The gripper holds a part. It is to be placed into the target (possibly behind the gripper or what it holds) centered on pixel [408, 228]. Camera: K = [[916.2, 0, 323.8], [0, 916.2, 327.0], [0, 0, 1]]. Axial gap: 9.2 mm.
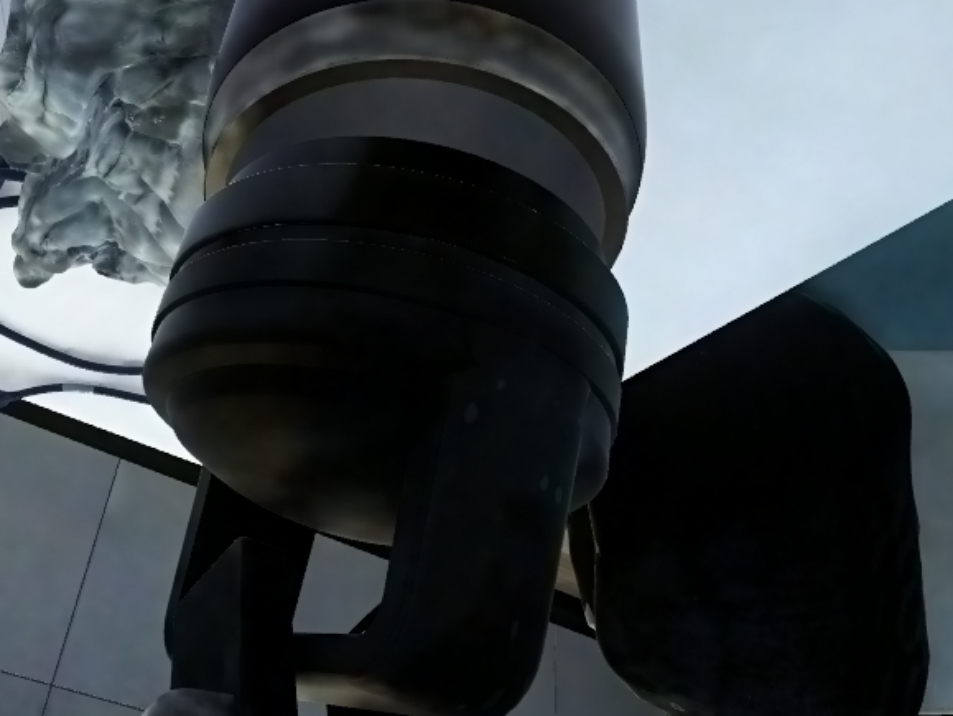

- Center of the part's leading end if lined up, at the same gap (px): [404, 266]
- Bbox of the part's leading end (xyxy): [219, 136, 606, 353]
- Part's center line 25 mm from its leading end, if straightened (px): [392, 379]
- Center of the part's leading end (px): [406, 262]

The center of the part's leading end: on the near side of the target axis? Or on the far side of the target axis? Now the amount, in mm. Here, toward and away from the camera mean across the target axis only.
1 mm to the near side
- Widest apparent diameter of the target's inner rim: 381 px
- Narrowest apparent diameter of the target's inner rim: 257 px

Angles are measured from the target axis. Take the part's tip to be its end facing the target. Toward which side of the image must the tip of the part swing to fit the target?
Left

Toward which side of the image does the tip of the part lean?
Right
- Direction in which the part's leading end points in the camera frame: [0.23, -0.87, 0.43]

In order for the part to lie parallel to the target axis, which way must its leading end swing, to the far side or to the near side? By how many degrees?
8.7° to the far side
